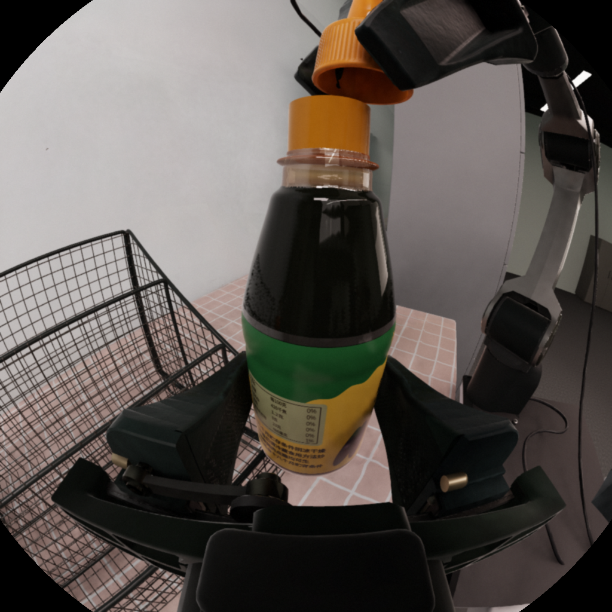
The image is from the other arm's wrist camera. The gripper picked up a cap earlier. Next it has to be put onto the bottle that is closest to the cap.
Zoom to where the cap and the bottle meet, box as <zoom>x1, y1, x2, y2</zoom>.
<zoom>240, 0, 510, 270</zoom>
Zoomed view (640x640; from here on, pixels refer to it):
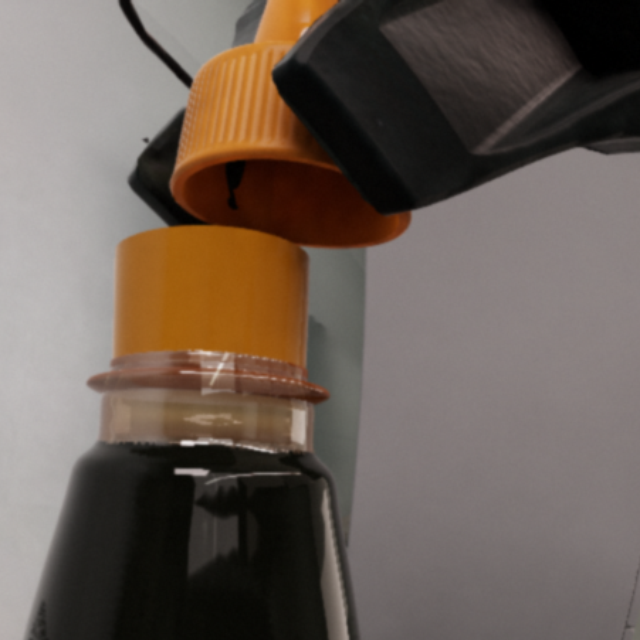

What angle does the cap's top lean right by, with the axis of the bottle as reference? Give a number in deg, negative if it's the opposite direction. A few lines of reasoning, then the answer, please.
Leading end at (289, 207)
10 mm back along its center line: (296, 149)
If it were straight, that would be at (290, 147)
The difference has a component of 6.7 px right
At about 7.51 px/mm, that's 6.7 / 7.51 = 0.9 mm
Its top leans asin(0.9 / 10) = 5° that way, so its leading end points left
=> 5

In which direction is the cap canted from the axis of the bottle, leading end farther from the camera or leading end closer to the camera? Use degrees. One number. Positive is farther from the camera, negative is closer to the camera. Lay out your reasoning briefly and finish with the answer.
Leading end at (289, 207)
10 mm back along its center line: (296, 149)
If it were straight, that would be at (290, 147)
The difference has a component of 1.1 px farther from the camera
At about 3.0 px/mm, that's 1.1 / 3.0 = 0.4 mm
Its top leans asin(0.4 / 10) = 2° that way, so its leading end points closer to the camera
=> -2
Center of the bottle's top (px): (212, 255)
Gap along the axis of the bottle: 8.2 mm
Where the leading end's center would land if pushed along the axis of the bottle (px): (289, 260)
